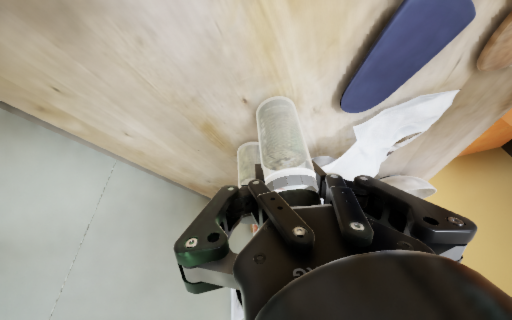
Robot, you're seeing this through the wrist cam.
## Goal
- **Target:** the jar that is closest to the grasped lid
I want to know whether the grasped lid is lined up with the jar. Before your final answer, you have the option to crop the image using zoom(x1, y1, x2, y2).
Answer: zoom(240, 150, 340, 250)
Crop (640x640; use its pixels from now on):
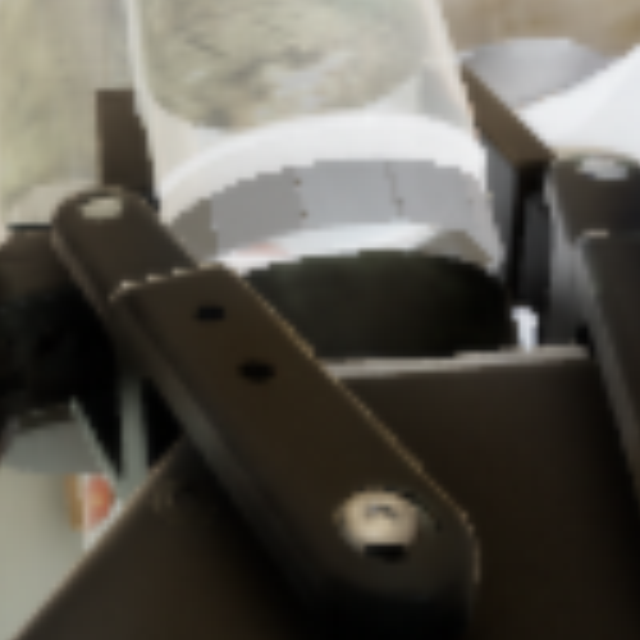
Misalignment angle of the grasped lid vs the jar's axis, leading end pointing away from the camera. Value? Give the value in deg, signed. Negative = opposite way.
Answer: 4
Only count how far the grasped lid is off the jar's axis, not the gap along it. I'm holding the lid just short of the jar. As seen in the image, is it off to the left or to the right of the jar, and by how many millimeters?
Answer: To the left, 2.4 mm
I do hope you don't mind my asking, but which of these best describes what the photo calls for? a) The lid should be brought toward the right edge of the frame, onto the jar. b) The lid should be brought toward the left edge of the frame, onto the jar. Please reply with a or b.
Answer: a
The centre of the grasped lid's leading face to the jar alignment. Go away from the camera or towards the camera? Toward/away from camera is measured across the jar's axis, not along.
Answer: Towards
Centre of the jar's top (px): (331, 289)
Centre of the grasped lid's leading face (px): (321, 332)
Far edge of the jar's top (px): (340, 337)
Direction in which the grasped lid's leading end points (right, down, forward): [-0.07, -0.80, 0.59]
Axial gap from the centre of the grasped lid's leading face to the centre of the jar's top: 3.1 mm
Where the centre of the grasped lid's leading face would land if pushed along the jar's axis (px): (317, 310)
